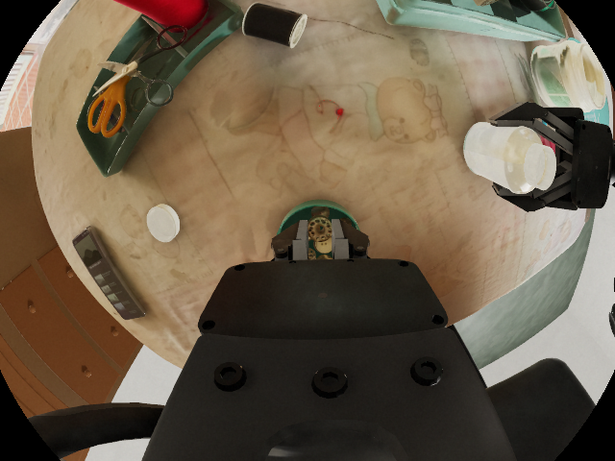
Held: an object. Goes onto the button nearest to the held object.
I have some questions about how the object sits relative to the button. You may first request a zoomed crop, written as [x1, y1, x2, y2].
[290, 170, 390, 270]
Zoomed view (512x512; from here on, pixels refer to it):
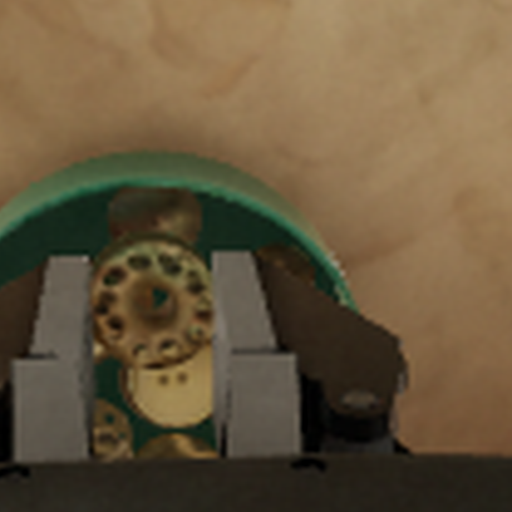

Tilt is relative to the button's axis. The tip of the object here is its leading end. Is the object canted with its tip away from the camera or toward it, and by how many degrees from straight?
Tip away from the camera, 9°

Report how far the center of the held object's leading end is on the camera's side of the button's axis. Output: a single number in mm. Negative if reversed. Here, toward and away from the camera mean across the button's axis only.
0.7

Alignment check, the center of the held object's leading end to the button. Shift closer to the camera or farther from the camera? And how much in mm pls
farther, 0.7 mm

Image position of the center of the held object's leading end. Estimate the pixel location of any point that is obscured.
(149, 291)

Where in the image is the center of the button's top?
(154, 222)

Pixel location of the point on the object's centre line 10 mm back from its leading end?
(150, 307)

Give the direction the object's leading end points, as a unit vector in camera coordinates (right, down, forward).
[0.04, -0.26, 0.96]

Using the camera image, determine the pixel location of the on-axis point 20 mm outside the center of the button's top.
(158, 261)

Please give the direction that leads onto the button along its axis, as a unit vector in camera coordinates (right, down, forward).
[0.02, -0.41, 0.91]

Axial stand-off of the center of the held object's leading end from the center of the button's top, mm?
Hard to tell from this far: roughly 24 to 47 mm. A closer look would help.

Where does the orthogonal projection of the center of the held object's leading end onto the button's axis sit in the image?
(162, 294)

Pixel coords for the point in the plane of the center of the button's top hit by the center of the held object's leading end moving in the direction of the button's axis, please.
(144, 219)
